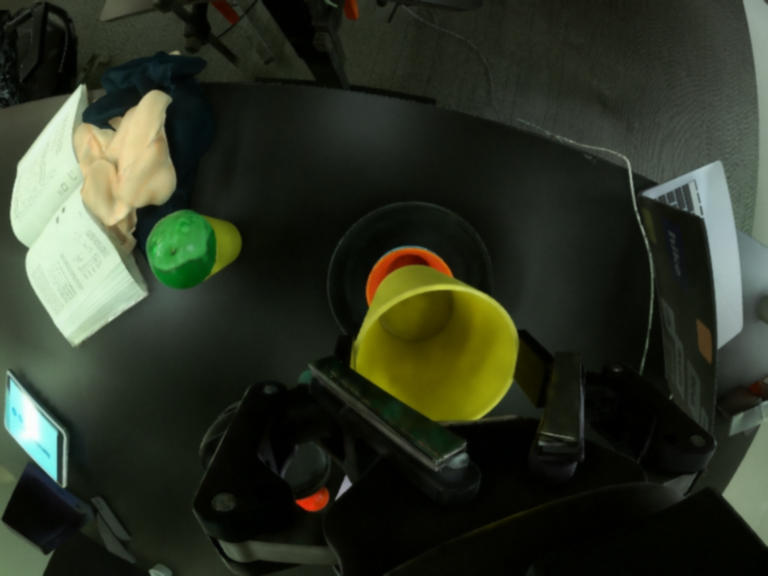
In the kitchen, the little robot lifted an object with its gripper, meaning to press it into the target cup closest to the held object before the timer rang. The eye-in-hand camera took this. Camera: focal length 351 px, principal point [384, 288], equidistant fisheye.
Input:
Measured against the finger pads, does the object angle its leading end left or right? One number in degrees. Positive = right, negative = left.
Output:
0
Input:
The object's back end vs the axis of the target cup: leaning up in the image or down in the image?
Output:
Down
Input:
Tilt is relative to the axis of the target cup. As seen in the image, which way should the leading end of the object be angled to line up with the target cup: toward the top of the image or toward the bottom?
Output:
bottom
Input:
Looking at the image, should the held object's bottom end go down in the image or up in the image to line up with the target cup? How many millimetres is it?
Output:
7.6 mm down
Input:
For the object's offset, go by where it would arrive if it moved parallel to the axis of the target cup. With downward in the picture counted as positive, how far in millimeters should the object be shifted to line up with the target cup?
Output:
+7.6 mm
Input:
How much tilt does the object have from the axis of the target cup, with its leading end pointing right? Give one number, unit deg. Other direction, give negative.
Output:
-6
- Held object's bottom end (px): [414, 304]
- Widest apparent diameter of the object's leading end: 82 px
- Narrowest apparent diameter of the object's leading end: 76 px
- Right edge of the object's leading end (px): [454, 303]
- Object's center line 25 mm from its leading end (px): [420, 319]
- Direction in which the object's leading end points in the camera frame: [-0.05, -0.30, 0.95]
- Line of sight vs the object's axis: 21°
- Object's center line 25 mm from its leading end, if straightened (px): [416, 315]
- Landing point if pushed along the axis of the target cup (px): [412, 284]
